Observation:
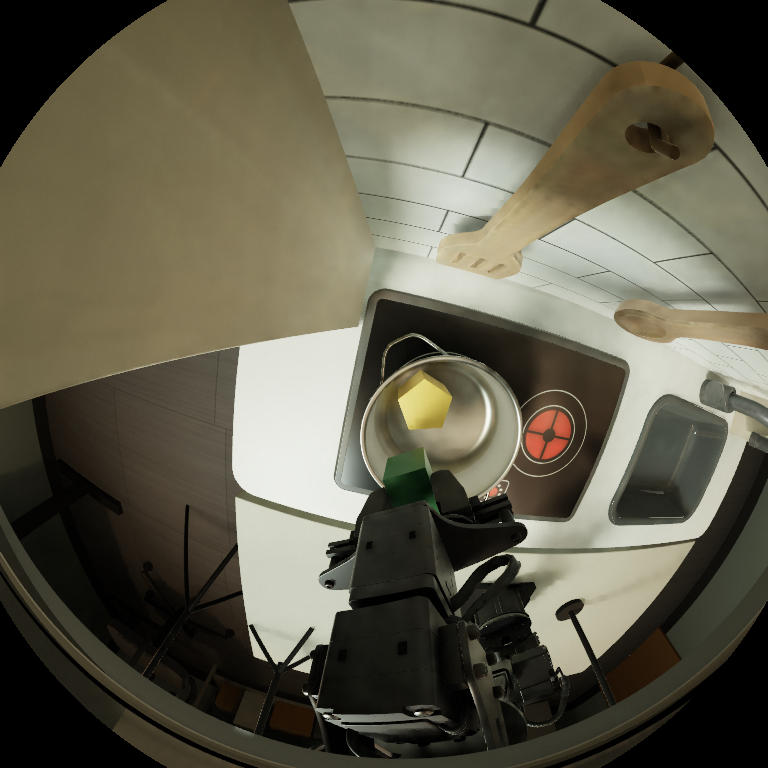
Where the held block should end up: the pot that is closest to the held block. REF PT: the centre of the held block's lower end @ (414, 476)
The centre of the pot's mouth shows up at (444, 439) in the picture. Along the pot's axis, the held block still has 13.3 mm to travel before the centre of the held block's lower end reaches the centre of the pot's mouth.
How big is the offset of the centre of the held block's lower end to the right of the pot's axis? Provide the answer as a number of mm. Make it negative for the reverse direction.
-25.7

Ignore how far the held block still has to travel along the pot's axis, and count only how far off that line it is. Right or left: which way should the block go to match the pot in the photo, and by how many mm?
Right, 25.7 mm

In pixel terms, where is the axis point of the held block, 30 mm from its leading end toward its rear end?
(414, 497)

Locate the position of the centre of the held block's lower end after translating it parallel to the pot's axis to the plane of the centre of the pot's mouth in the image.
(413, 468)

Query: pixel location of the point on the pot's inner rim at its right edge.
(519, 422)

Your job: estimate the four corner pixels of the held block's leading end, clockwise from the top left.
(387, 458), (423, 446), (440, 493), (405, 504)

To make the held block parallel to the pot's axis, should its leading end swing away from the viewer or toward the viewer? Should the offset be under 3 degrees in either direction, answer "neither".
Toward

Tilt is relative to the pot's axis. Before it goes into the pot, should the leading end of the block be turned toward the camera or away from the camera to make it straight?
toward

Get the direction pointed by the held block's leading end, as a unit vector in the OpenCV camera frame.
[0.09, -0.13, 0.99]

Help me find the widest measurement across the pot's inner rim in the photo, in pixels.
157 px

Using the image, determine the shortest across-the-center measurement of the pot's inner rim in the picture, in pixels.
143 px

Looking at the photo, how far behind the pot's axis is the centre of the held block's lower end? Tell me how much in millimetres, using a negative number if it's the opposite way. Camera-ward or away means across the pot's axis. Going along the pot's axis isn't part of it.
17.3

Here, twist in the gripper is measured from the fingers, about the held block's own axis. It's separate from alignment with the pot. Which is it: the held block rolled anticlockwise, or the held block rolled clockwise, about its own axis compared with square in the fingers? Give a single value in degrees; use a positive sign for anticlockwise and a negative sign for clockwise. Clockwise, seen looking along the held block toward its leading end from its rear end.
0.2
